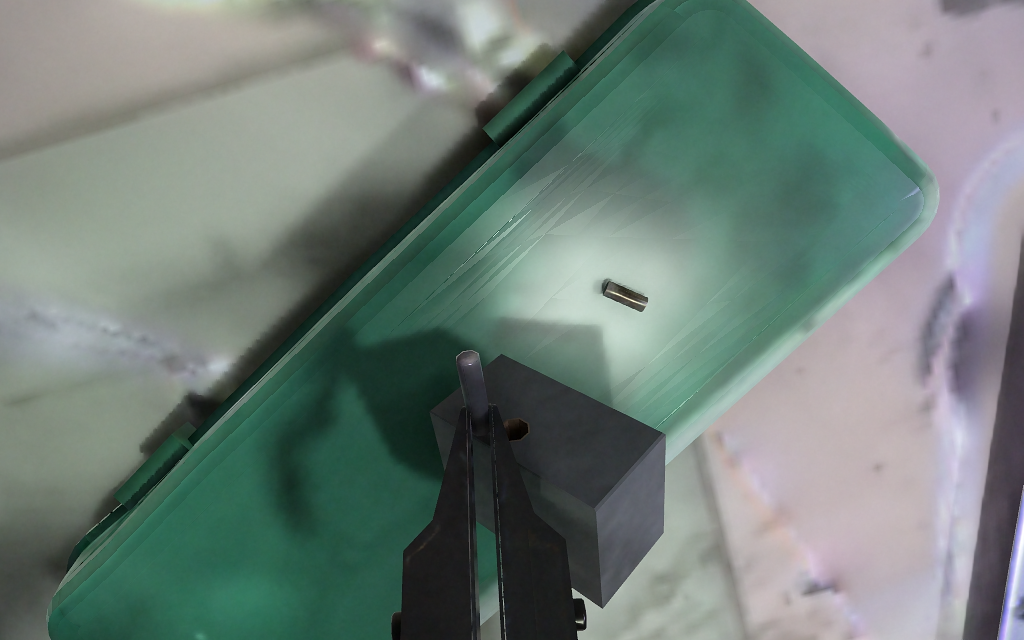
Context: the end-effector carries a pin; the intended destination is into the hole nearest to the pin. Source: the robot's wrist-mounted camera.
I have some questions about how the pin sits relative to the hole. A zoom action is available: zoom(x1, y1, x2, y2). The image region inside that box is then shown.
zoom(410, 330, 590, 510)
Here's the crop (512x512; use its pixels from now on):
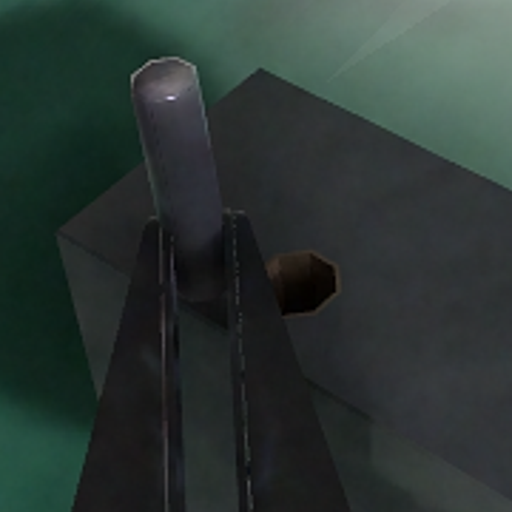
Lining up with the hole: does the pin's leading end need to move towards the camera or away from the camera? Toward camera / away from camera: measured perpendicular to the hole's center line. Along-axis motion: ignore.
Away
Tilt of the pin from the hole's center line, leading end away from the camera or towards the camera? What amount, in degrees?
0 degrees
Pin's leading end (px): (204, 280)
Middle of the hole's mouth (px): (295, 283)
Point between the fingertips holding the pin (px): (196, 201)
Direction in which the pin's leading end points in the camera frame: [0.12, 0.79, 0.60]
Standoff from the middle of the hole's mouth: 4.2 mm
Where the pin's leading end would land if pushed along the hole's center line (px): (212, 320)
